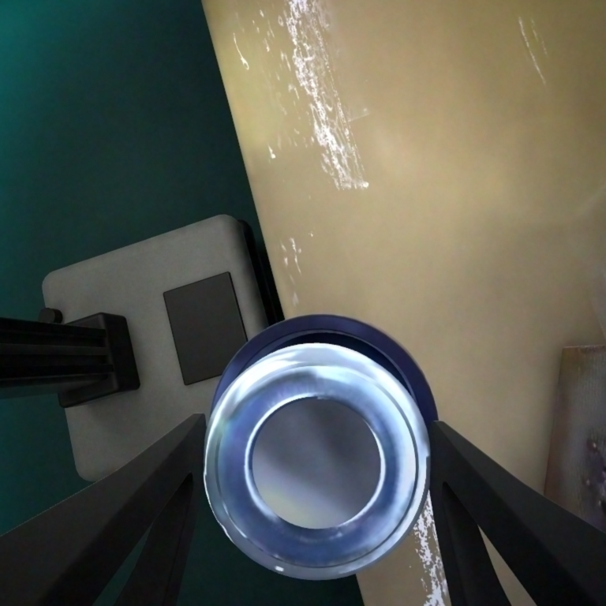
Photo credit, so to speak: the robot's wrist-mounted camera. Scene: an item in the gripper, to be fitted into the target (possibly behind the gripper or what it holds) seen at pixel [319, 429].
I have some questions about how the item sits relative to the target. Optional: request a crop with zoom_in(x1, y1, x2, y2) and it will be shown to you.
zoom_in(130, 236, 500, 606)
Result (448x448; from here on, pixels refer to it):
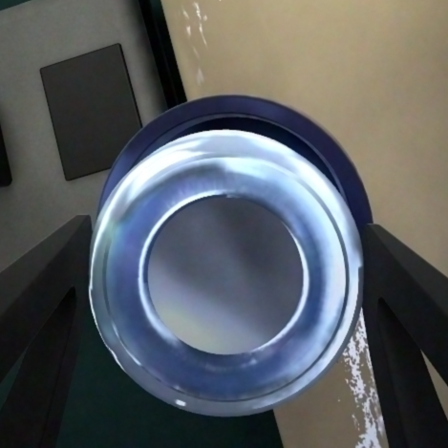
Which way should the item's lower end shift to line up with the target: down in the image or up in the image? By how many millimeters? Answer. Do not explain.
4 mm up
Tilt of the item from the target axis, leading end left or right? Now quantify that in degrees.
7° left
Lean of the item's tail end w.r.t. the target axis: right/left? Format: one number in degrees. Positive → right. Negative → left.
+7
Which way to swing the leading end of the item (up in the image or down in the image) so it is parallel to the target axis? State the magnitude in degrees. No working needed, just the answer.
5° down
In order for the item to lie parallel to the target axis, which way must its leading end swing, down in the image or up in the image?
Down
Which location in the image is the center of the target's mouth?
(229, 234)
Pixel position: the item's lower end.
(224, 255)
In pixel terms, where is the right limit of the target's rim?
(355, 237)
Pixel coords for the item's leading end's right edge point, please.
(351, 254)
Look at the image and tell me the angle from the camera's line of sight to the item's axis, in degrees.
16
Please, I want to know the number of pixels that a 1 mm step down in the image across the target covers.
4.0
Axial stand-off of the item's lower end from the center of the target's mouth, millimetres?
Can't tell exactly from nearly end-on: probably 0 to 13 mm. A look from the side would settle it.
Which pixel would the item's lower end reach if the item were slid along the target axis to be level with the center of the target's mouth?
(228, 248)
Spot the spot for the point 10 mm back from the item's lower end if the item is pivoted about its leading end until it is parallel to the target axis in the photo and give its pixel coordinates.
(219, 264)
